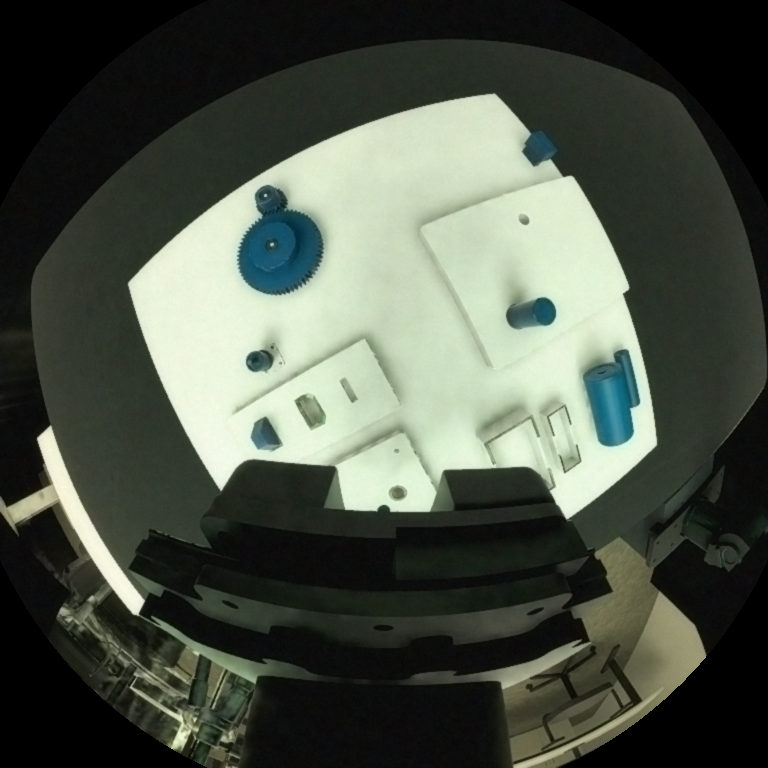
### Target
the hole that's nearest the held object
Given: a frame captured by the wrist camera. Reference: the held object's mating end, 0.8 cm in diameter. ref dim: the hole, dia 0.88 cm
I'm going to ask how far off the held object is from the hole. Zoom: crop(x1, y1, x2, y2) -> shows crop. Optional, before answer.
crop(340, 440, 440, 540)
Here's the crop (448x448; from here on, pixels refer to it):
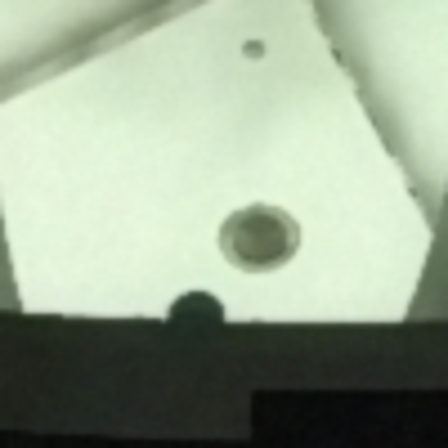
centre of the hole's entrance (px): (261, 238)
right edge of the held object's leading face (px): (225, 313)
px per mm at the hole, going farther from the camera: 5.4
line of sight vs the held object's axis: 23.8 deg
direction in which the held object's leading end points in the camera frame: [0.00, 0.02, 1.00]
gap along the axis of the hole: 28 mm
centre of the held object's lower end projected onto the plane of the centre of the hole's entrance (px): (195, 222)
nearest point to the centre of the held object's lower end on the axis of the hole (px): (271, 332)

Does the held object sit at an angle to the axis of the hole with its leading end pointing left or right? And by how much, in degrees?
Unclear from this view: somewhere between 5.0 deg left and 39.0 deg right. A closer look or another angle would help.

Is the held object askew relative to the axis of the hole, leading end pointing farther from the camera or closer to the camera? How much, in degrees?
Unclear from this view: probably between 5.0 deg closer and 39.0 deg farther. A closer look or another angle would help.

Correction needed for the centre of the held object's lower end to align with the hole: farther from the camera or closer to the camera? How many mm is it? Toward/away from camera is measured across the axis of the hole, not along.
farther, 4 mm

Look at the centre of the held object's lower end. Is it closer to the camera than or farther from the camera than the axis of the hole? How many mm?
closer, 4 mm

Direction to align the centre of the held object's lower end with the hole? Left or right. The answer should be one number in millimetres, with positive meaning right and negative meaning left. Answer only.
10

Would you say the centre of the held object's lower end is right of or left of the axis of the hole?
left
